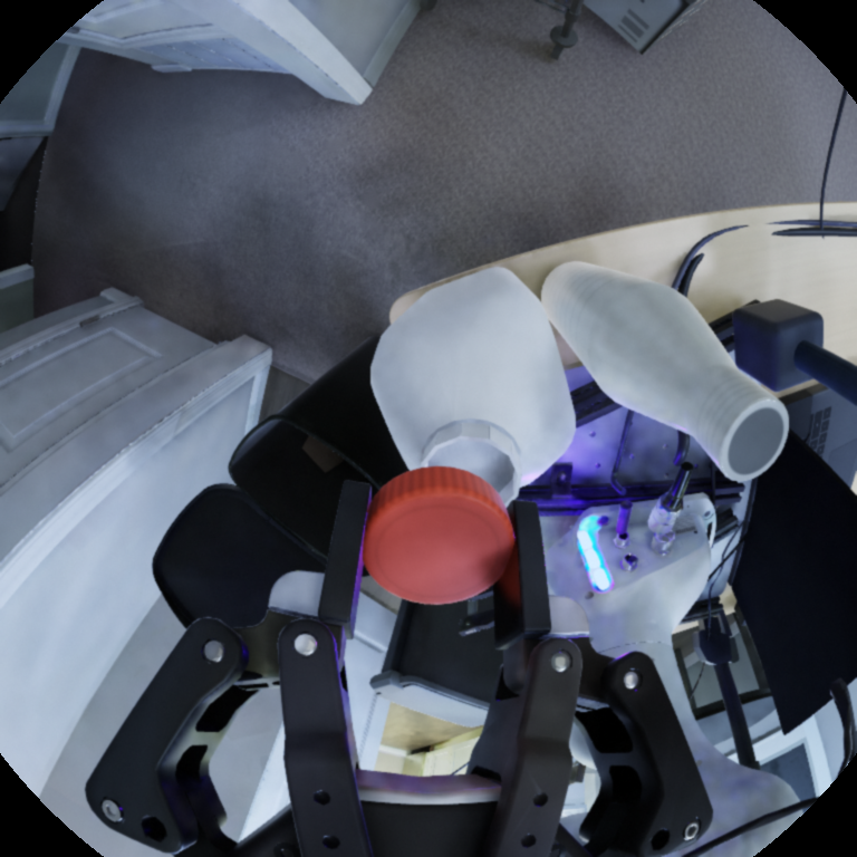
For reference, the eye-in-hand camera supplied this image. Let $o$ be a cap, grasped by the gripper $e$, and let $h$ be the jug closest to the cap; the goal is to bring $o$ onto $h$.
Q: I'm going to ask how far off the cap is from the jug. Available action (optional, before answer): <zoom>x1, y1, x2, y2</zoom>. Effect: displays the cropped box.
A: <zoom>300, 320, 600, 620</zoom>
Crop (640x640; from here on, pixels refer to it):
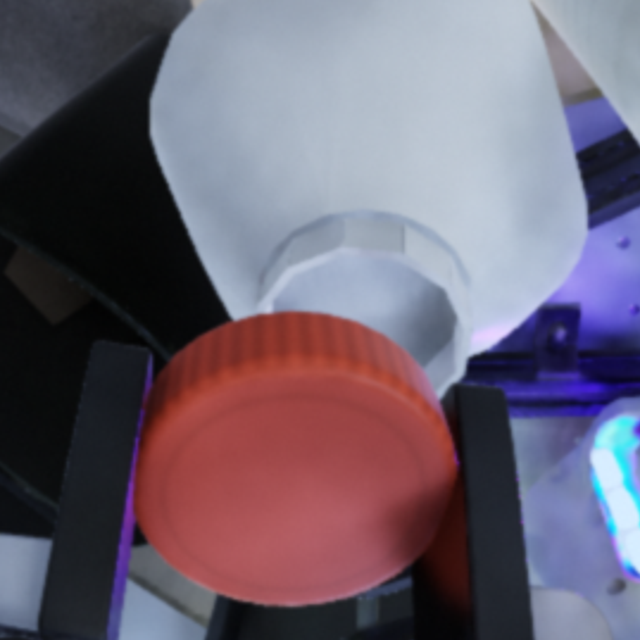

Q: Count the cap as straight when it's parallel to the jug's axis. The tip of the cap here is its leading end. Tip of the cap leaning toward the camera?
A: No

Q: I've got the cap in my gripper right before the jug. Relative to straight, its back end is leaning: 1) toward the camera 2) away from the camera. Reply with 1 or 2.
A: 1

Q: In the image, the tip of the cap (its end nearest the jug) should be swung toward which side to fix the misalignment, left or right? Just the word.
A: right

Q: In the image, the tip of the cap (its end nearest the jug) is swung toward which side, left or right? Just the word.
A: left

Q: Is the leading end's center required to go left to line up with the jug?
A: No

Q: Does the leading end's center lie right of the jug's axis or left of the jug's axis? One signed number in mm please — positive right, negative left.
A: -8.3
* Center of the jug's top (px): (362, 344)
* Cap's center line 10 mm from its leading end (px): (293, 487)
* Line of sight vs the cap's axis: 37°
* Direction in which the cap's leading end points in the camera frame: [-0.02, -0.37, 0.93]
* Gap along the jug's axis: 22.7 mm
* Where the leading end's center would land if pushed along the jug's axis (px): (309, 338)
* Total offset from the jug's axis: 8.3 mm
